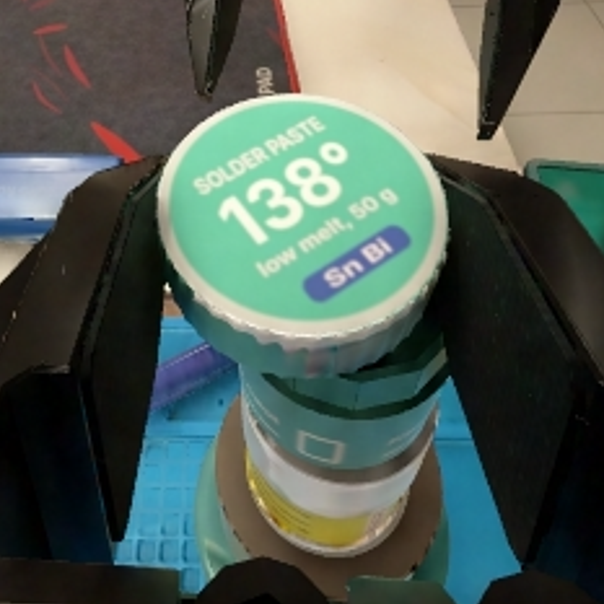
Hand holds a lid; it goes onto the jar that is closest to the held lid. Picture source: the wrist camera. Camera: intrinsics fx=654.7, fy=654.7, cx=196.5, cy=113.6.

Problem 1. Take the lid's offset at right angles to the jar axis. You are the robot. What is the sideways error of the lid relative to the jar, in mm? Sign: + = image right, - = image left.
-8.1 mm
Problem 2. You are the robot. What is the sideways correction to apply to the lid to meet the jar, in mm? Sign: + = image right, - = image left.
+8.1 mm
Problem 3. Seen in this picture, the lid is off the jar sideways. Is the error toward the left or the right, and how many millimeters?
Toward the left, 8.1 mm
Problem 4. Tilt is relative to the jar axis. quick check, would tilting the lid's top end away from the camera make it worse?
no
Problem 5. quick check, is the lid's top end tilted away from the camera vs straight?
no
